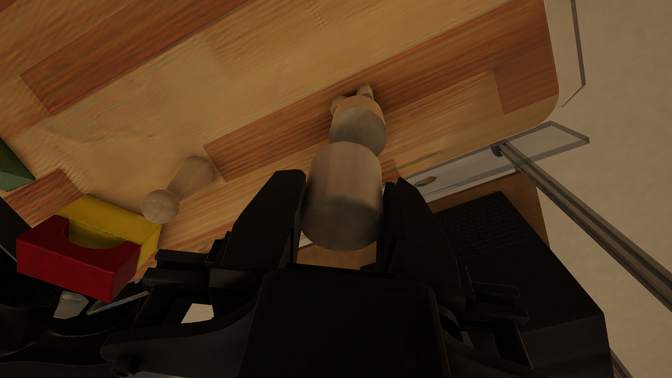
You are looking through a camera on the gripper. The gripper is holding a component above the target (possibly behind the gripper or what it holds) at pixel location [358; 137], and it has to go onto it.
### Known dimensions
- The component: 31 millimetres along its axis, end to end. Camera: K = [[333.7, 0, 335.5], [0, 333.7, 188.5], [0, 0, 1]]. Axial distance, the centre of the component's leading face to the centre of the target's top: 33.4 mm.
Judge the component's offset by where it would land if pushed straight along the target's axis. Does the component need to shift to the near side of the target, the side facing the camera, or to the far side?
near
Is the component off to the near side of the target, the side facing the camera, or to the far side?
far
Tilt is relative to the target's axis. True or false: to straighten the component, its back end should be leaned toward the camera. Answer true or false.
true
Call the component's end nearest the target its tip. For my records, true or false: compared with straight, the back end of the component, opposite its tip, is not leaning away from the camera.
False
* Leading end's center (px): (345, 169)
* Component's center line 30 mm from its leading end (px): (341, 225)
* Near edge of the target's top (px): (359, 107)
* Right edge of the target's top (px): (387, 138)
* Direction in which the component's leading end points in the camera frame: [0.07, -0.68, 0.73]
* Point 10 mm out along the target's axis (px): (357, 143)
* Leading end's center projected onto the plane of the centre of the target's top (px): (347, 143)
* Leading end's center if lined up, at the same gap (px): (357, 162)
